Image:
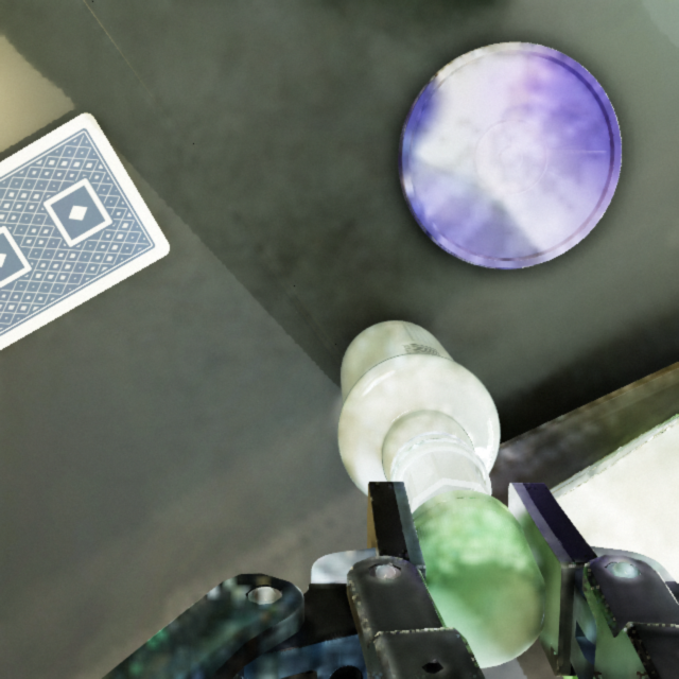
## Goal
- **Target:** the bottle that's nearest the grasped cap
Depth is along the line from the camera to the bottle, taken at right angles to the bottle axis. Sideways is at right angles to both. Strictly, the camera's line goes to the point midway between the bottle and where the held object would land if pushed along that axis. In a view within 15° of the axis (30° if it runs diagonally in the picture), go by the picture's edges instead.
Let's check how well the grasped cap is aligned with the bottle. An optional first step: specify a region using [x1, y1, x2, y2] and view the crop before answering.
[320, 430, 560, 670]
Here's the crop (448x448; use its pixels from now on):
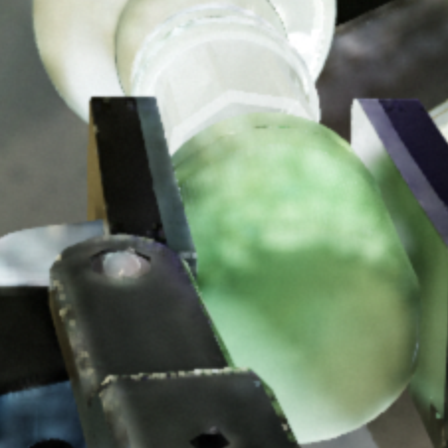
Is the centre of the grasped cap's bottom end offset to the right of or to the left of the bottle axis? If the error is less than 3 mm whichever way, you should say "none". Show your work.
Leading end at [260, 212], bottle at [248, 172]
Gap along the axis ≈ 10.9 mm
Pushed straight on, it lands at [245, 173]
Its miss has a component of 3.0 px left
Scale that way ≈ 8.57 px/mm
Offset = 3.0 / 8.57 = 0.4 mm
Final answer: none
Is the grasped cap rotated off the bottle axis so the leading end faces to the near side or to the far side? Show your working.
If it were straight, the grasped cap would be seen about 25° from end-on
It's seen about 33° from end-on
Its tail end leans 33 - 25 = 8° to the far side, so its leading end points to the near side
Final answer: Near side
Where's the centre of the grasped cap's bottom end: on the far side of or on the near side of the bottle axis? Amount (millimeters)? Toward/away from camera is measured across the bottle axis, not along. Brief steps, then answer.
Leading end at [260, 212], bottle at [248, 172]
Gap along the axis ≈ 10.9 mm
Pushed straight on, it lands at [245, 173]
Its miss has a component of 0.5 px to the far side
Scale that way ≈ 8.06 px/mm
Offset = 0.5 / 8.06 = 0.1 mm
Final answer: Far side, 0.1 mm
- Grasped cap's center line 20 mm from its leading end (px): [294, 323]
